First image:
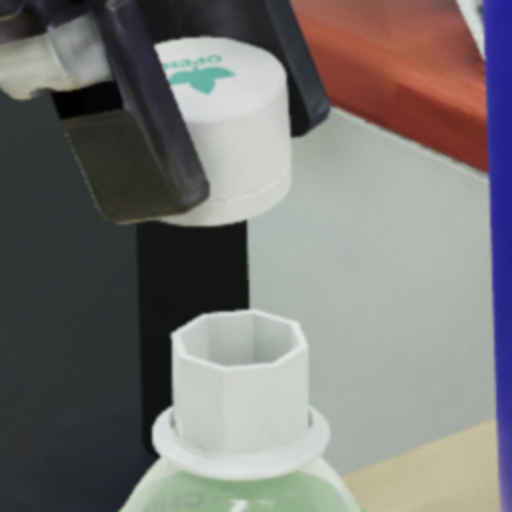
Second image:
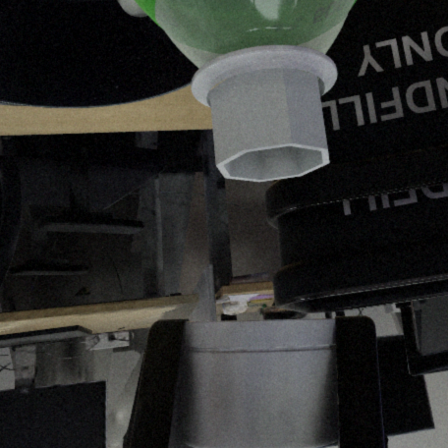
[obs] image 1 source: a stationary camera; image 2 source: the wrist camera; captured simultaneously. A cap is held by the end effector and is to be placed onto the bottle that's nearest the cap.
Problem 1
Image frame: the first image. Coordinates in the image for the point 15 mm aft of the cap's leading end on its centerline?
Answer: (201, 105)

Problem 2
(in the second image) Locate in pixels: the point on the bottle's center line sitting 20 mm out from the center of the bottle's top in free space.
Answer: (285, 258)

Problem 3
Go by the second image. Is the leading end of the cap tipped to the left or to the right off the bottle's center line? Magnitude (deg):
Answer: 6° right

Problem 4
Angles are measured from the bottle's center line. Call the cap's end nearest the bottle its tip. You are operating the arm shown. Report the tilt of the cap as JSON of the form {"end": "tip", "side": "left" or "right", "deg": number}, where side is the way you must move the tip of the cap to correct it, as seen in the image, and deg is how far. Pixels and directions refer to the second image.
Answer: {"end": "tip", "side": "left", "deg": 6}

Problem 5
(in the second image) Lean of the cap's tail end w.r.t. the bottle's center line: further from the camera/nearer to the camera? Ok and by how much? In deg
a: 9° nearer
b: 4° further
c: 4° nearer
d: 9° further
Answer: b

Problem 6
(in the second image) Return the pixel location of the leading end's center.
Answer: (263, 319)

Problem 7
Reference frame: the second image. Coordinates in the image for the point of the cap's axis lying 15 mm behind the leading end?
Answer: (264, 404)

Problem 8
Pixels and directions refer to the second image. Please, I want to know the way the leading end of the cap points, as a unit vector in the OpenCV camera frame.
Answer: [-0.02, -0.96, 0.27]

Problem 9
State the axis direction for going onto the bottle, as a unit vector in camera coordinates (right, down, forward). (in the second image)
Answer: [-0.13, -0.94, 0.33]

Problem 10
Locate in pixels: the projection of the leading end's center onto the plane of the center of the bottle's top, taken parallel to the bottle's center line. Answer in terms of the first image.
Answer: (208, 345)

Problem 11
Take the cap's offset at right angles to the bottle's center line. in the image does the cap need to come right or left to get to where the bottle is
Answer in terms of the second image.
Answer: right

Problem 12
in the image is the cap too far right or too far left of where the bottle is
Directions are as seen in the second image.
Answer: too far left

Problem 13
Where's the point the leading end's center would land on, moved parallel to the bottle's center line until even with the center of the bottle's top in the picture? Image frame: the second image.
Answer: (247, 163)

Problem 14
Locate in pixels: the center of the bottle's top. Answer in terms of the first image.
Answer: (239, 339)

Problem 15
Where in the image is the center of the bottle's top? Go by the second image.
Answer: (274, 164)

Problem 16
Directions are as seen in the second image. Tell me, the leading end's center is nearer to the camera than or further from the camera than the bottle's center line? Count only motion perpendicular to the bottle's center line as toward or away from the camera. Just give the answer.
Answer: nearer

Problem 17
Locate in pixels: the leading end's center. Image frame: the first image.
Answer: (205, 182)
